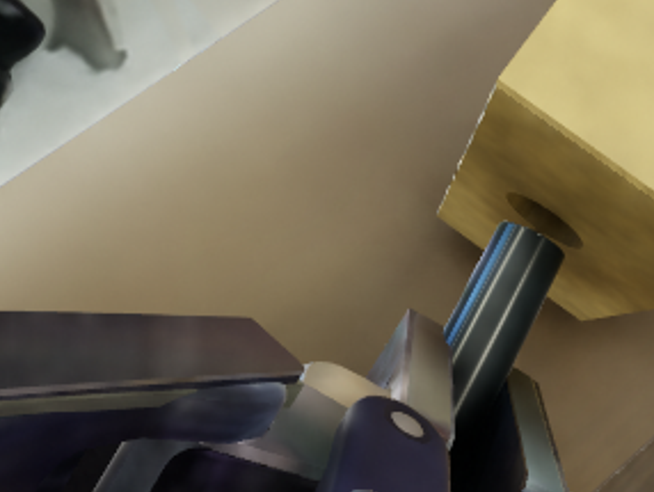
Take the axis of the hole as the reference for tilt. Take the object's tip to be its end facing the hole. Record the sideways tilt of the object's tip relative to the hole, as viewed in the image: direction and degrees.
Left, 8°
